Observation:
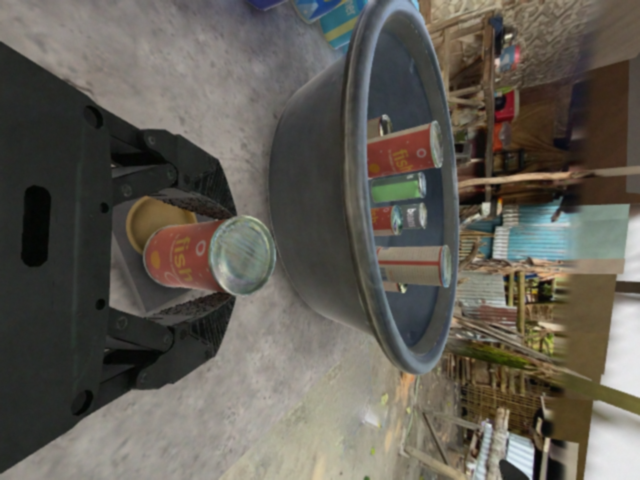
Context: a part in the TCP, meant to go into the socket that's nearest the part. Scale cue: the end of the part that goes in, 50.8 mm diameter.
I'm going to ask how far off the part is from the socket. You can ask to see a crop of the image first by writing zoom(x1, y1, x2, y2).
zoom(80, 170, 300, 390)
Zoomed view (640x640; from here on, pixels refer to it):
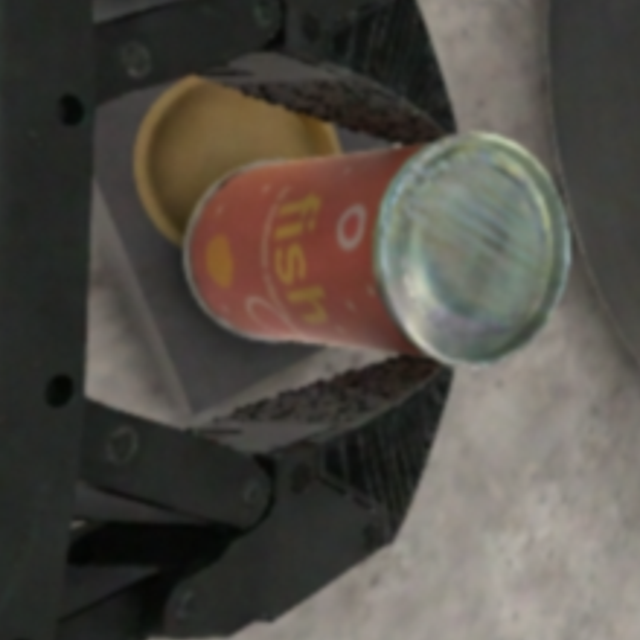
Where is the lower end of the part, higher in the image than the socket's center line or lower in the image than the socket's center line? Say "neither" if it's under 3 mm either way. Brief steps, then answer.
Leading end at [282, 249], socket at [249, 167]
Gap along the axis ≈ 7.8 mm
Pushed straight in, it lands at [268, 249]
Its miss has a component of 83.1 px toward the bottom of the picture
Scale that way ≈ 3.49 px/mm
Offset = 83.1 / 3.49 = 23.8 mm
Answer: Lower
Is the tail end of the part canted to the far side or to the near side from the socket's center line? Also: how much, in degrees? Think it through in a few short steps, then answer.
If it were straight, the part would be seen about 27° from end-on
It's seen about 27° from end-on
Its tail end leans 27 - 27 = 0°
Answer: 0°
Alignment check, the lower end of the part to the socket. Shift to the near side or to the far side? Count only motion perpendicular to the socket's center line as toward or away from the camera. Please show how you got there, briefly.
Leading end at [282, 249], socket at [249, 167]
Gap along the axis ≈ 7.8 mm
Pushed straight in, it lands at [268, 249]
Its miss has a component of 13.3 px to the far side
Scale that way ≈ 3.58 px/mm
Offset = 13.3 / 3.58 = 3.7 mm
Answer: Near side
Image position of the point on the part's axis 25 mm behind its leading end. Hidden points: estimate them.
[330, 249]
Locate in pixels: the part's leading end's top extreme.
[276, 159]
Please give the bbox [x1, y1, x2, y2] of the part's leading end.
[182, 159, 365, 340]
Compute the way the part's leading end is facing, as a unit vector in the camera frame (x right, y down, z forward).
[-0.81, 0.04, 0.58]
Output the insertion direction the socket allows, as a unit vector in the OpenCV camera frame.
[-0.82, 0.03, 0.57]
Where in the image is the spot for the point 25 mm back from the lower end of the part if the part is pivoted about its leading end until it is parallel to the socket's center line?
[331, 250]
